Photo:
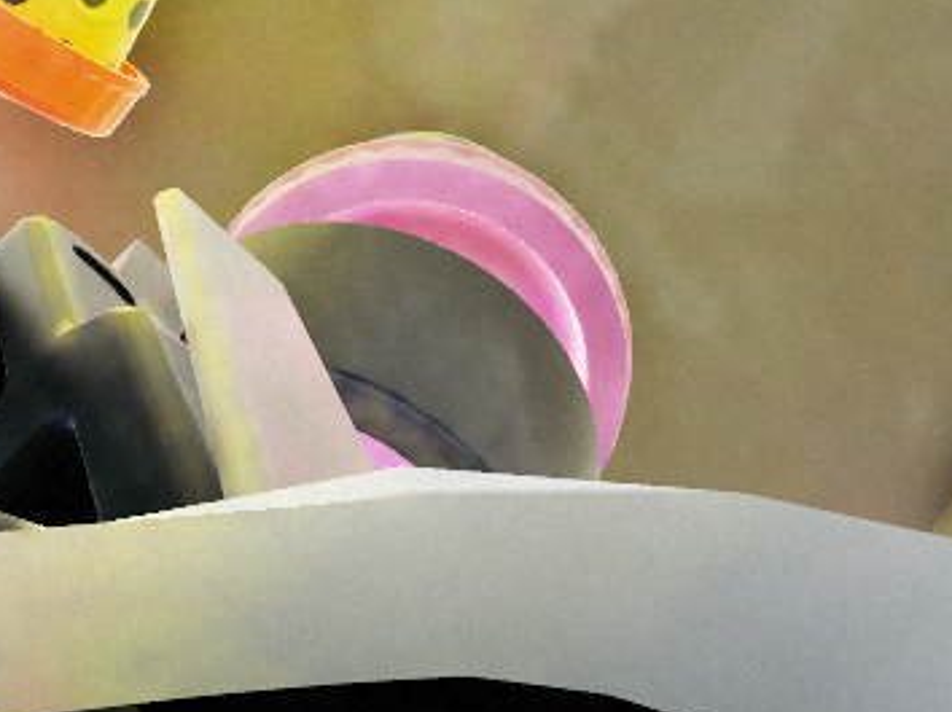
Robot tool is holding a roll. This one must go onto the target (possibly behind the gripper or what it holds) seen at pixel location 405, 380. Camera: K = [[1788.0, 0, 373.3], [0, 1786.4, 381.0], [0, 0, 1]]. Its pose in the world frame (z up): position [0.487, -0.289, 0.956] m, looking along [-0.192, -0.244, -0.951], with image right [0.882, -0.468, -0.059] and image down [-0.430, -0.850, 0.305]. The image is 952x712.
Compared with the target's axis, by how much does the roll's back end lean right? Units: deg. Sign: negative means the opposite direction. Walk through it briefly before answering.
Leading end at (356, 442)
10 mm back along its center line: (328, 498)
If it were straight, that would be at (349, 481)
The difference has a component of 17.6 px left
At about 11.26 px/mm, that's 17.6 / 11.26 = 1.6 mm
Its back end leans asin(1.6 / 10) = 9° that way, so its leading end points right
Answer: -9
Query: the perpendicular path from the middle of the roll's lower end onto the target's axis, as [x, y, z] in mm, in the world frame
[0.9, -5.3, 0.0]
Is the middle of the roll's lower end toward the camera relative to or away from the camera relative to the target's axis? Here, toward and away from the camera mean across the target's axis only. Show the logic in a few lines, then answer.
Leading end at (356, 442), target at (405, 380)
Gap along the axis ≈ 33.0 mm
Pushed straight on, it lands at (376, 343)
Its miss has a component of 31.8 px toward the camera
Scale that way ≈ 8.54 px/mm
Offset = 31.8 / 8.54 = 3.7 mm
Answer: Toward
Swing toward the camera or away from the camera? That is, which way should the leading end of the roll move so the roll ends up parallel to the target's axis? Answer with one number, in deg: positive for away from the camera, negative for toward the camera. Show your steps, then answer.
Leading end at (356, 442)
10 mm back along its center line: (328, 498)
If it were straight, that would be at (349, 481)
The difference has a component of 22.1 px away from the camera
At about 10.47 px/mm, that's 22.1 / 10.47 = 2.1 mm
Its back end leans asin(2.1 / 10) = 12° that way, so its leading end points toward the camera
Answer: 12
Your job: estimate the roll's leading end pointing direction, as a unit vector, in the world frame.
[0.25, 0.08, -0.96]
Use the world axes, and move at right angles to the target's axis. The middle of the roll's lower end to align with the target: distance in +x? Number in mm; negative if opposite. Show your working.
Move right ≈ 3.9 mm, along [0.80, -0.60, 0.00]
Move away from the camera ≈ 3.7 mm, along [-0.60, -0.80, 0.00]
x: 3.9 × 0.8 + 3.7 × -0.6 = 0.9 mm
Answer: 0.9
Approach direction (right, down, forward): [0.06, -0.30, 0.95]
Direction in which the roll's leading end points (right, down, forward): [0.24, -0.47, 0.85]
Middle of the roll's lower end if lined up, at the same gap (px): (391, 486)
